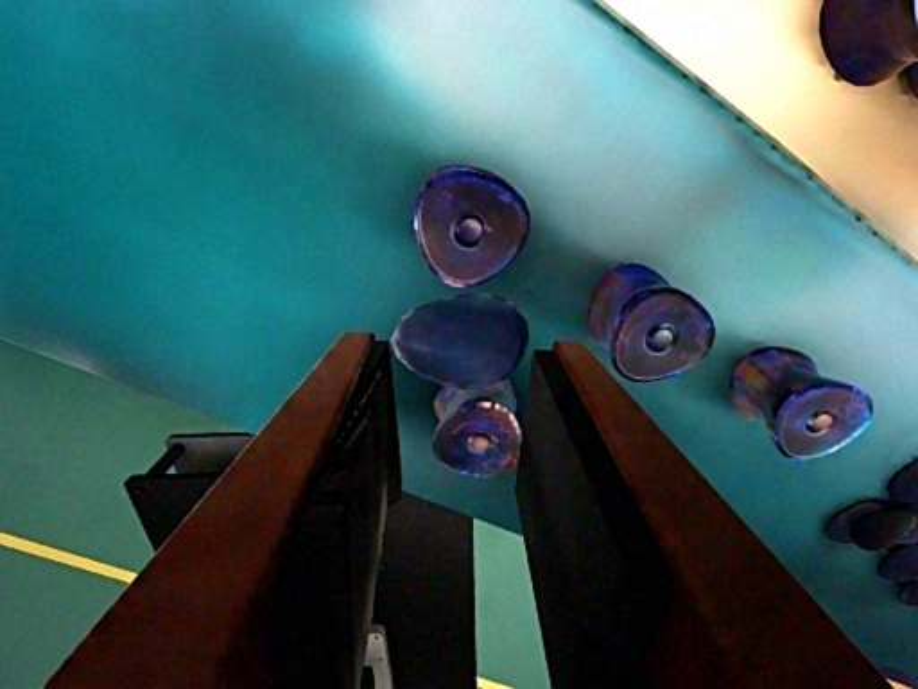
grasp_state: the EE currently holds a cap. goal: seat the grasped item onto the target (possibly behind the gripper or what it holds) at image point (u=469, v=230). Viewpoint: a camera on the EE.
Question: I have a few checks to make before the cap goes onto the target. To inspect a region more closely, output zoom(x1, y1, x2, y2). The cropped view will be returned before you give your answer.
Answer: zoom(270, 120, 630, 480)
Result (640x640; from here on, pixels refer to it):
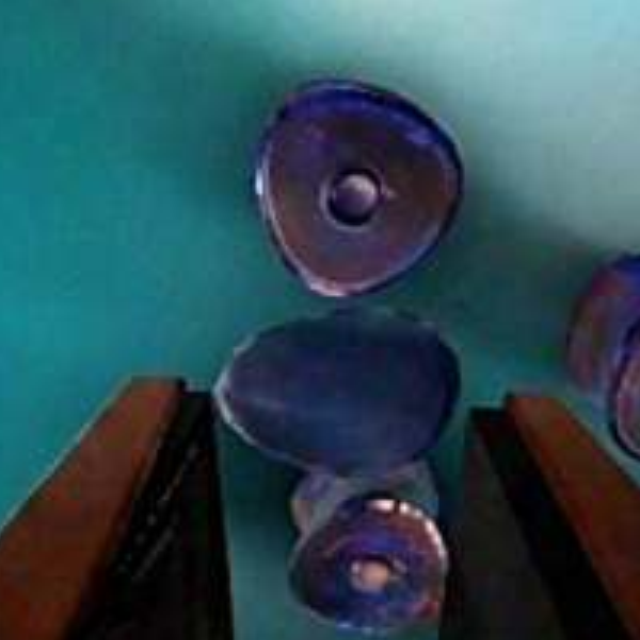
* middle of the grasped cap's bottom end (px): [343, 394]
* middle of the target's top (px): [355, 196]
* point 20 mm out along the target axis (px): [361, 237]
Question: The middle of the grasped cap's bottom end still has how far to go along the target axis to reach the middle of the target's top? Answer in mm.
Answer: Hard to tell when looking along the axis: about 24 to 35 mm. A side view would settle it.
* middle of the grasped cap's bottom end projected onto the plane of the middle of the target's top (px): [340, 293]
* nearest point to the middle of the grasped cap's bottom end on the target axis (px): [364, 263]
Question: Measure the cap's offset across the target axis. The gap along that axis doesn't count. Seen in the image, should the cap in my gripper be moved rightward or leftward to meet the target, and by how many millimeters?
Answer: Rightward, 1.6 mm
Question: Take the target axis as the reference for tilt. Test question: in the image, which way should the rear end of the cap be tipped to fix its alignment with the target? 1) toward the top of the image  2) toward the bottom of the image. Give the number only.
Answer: 1
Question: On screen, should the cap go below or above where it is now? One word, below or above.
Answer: above
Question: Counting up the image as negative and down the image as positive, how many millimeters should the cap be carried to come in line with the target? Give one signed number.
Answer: -11.2 mm
